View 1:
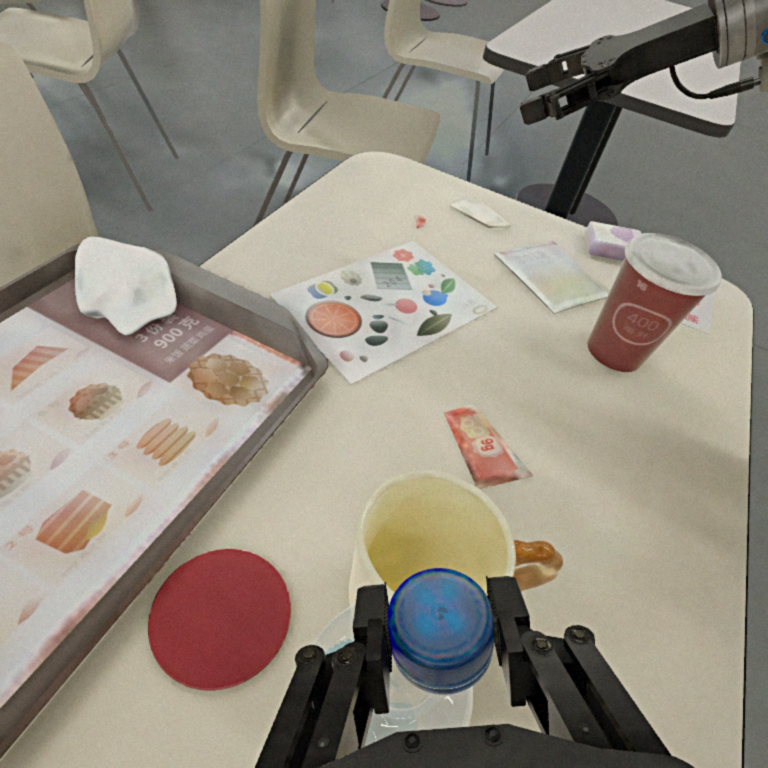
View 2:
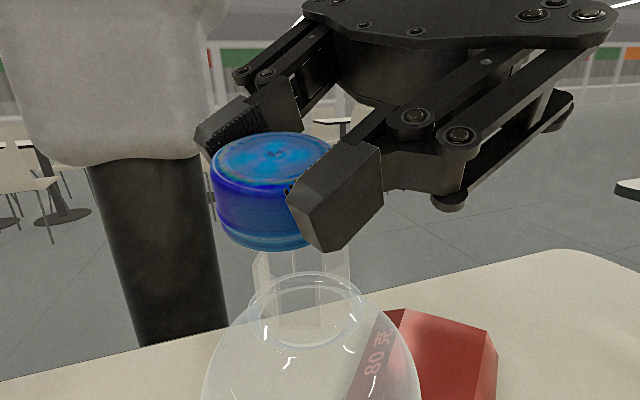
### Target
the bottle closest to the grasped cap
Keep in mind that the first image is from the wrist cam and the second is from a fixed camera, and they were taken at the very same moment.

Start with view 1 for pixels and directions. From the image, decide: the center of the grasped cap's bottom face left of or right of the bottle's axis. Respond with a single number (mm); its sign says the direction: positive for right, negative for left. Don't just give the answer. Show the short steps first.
Lower end at [441, 641], bottle at [409, 650]
Gap along the axis ≈ 10.3 mm
Pushed straight on, it lands at [434, 651]
Its miss has a component of 24.6 px right
Scale that way ≈ 3.06 px/mm
Offset = 24.6 / 3.06 = 8.0 mm
So: 8.0

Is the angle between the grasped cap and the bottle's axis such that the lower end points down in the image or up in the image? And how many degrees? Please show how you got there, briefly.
Lower end at [441, 641]
10 mm back along its center line: [440, 624]
If it were straight, that would be at [449, 630]
The difference has a component of 6.0 px up in the image
At about 3.53 px/mm, that's 6.0 / 3.53 = 1.7 mm
Its top leans asin(1.7 / 10) = 10° that way, so its lower end points down in the image
So: Down, 10 deg

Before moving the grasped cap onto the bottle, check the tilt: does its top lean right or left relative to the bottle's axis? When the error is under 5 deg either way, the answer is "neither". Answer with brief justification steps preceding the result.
Lower end at [441, 641]
10 mm back along its center line: [440, 624]
If it were straight, that would be at [449, 630]
The difference has a component of 8.1 px left
At about 3.3 px/mm, that's 8.1 / 3.3 = 2.5 mm
Its top leans asin(2.5 / 10) = 14° that way, so its lower end points right
So: Left
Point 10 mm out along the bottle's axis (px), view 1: [415, 640]
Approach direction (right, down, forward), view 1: [-0.15, 0.66, 0.74]
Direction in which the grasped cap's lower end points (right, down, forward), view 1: [0.10, 0.78, 0.62]
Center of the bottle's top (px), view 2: [302, 254]
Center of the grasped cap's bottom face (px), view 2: [280, 211]
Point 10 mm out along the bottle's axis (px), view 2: [299, 219]
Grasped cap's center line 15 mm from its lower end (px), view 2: [275, 162]
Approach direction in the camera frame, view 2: [0.05, 0.95, 0.32]
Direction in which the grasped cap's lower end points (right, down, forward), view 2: [0.00, 0.81, 0.58]
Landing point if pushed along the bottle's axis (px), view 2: [283, 245]
